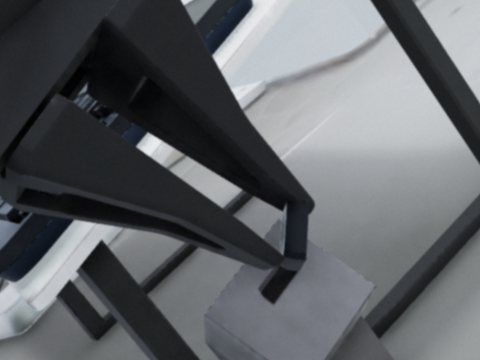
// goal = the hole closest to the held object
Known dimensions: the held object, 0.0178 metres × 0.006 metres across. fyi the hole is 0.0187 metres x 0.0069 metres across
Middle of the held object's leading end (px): (290, 241)
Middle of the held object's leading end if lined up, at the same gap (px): (287, 247)
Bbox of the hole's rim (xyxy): [259, 250, 306, 304]
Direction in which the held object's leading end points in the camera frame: [-0.11, 0.34, 0.93]
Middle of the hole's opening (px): (281, 274)
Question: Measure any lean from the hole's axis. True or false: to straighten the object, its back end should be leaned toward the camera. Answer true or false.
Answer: false
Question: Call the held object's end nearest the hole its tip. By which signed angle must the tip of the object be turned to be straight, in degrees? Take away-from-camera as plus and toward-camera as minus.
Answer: -6°
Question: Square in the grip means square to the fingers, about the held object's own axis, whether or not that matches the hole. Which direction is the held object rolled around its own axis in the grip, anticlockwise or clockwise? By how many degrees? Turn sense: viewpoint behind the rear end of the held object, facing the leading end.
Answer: 27° anticlockwise
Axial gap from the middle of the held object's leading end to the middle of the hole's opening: 26.9 mm
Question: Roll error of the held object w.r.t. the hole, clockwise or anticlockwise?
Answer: Anticlockwise
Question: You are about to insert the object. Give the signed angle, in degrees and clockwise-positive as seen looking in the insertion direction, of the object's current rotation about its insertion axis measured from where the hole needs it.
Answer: -32°
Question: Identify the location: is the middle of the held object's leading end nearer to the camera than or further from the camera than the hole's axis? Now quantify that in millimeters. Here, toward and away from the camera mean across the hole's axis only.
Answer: 1.8 mm further
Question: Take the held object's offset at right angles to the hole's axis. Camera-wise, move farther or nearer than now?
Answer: Nearer
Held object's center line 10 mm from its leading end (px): (293, 233)
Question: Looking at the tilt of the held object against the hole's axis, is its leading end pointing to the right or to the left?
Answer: Left
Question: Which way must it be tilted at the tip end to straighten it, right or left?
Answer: right
